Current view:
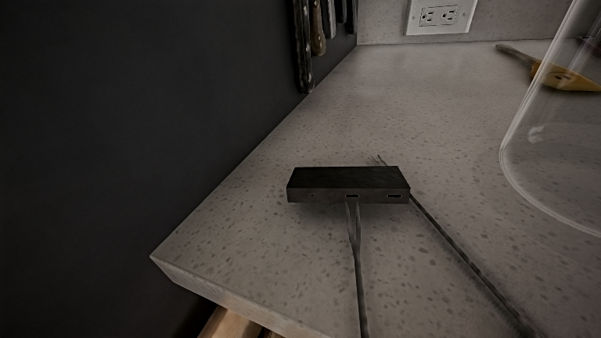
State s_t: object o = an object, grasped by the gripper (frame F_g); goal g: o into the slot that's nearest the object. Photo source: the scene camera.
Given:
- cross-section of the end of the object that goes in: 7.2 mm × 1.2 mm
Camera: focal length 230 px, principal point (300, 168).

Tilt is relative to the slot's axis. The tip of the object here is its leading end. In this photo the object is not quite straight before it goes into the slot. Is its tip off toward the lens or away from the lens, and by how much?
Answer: Toward the lens, 10°
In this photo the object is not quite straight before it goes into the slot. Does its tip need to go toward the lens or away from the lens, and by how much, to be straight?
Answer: Away from the lens, 10°
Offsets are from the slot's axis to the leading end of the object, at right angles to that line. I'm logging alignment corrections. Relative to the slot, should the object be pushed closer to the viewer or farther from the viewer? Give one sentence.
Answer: It should be pushed farther from the viewer.
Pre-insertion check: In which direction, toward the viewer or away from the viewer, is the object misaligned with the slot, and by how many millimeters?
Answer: Toward the viewer, 6.7 mm
